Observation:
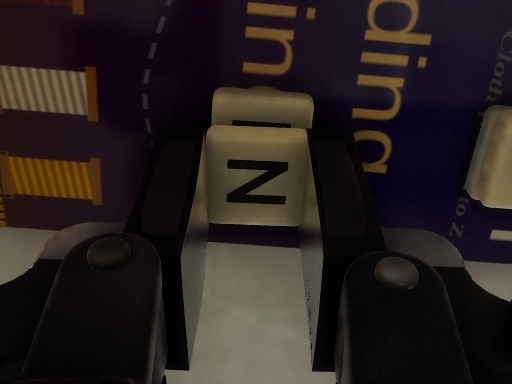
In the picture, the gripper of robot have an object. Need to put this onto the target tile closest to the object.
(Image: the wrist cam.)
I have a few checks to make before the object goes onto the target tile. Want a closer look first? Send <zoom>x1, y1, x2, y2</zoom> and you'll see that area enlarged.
<zoom>170, 20, 430, 280</zoom>
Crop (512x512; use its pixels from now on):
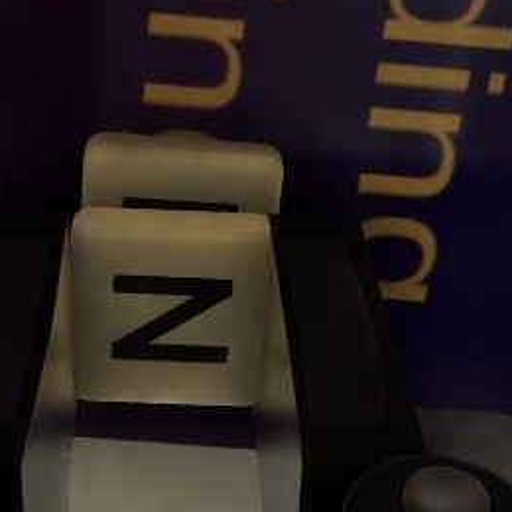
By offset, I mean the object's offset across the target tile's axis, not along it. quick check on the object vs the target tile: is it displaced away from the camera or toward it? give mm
away from the camera, 4.7 mm
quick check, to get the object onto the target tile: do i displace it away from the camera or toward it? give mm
toward the camera, 4.7 mm
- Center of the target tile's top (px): [177, 245]
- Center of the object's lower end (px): [170, 300]
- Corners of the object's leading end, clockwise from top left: [72, 204], [277, 212], [261, 389], [72, 381]
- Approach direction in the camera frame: [0.00, -0.46, 0.89]
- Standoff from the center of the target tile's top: 2.7 mm
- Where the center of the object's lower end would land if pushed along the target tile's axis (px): [171, 288]
